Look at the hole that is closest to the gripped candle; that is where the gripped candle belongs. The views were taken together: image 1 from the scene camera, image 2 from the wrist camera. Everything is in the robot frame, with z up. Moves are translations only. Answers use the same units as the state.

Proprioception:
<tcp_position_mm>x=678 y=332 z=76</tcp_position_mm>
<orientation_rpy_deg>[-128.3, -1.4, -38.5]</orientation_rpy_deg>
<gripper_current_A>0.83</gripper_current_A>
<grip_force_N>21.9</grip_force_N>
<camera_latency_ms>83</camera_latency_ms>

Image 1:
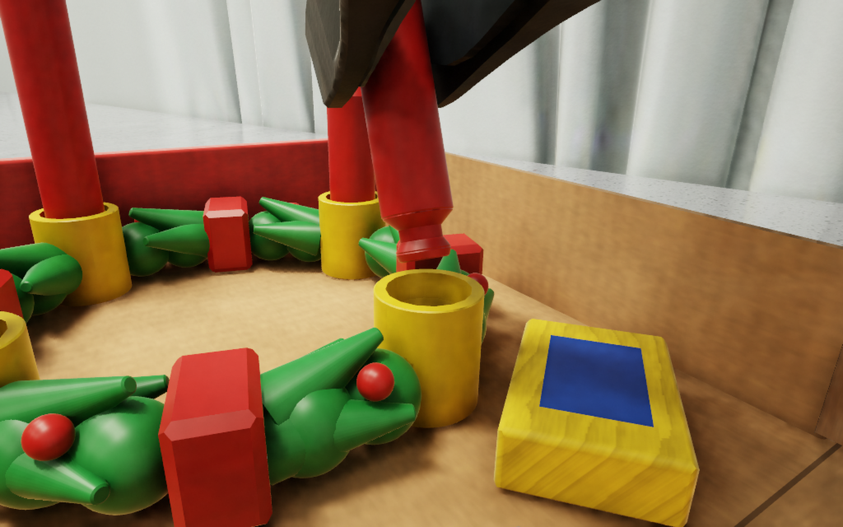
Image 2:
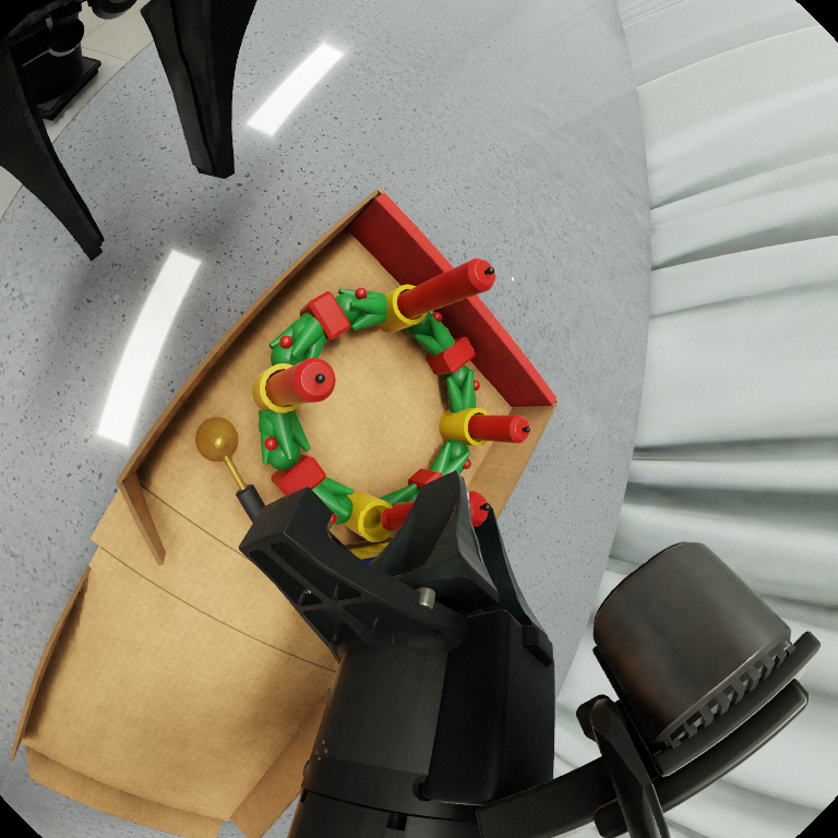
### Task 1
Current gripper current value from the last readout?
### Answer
0.83 A
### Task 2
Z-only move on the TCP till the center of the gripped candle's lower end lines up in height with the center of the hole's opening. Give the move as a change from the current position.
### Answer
x=0 y=0 z=-5
